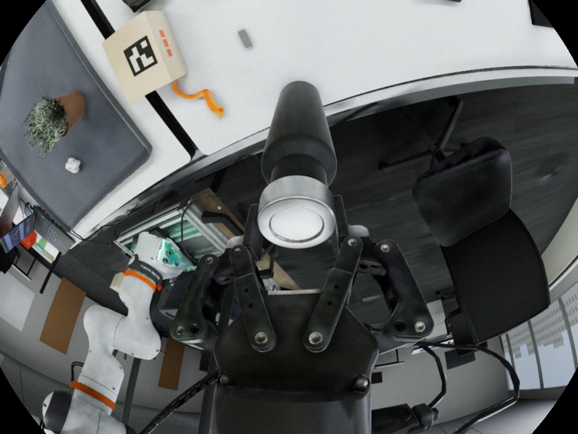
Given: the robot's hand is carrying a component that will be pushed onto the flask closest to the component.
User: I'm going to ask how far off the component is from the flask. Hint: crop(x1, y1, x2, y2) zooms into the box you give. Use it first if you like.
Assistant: crop(250, 160, 370, 280)
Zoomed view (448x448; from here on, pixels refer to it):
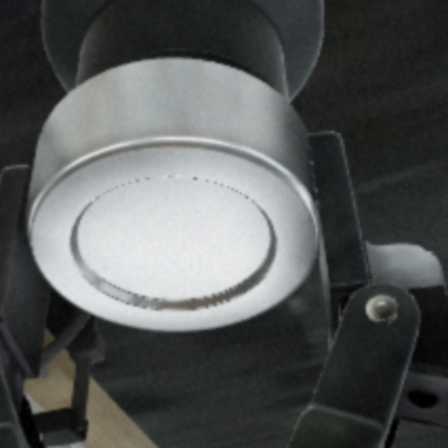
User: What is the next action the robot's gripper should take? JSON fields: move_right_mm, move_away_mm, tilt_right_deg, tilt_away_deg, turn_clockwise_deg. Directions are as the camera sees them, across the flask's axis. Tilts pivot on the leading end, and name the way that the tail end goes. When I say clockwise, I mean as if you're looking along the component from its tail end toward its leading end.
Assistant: {"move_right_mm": 1.1, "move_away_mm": 2.4, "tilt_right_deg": 0, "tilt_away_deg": -1, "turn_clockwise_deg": 0}
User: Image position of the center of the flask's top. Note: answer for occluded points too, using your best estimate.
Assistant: x=180, y=141
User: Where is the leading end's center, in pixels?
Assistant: x=174, y=167
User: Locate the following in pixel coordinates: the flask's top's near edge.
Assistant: x=182, y=48
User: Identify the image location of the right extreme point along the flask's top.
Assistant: x=293, y=144
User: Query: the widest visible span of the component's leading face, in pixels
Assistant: 276 px
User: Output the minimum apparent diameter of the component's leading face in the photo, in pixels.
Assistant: 198 px
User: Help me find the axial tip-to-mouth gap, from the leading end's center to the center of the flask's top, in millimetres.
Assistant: 10.5 mm
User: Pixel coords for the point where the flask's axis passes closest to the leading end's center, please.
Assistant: x=180, y=175
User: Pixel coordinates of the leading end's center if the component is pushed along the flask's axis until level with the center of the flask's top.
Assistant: x=175, y=132
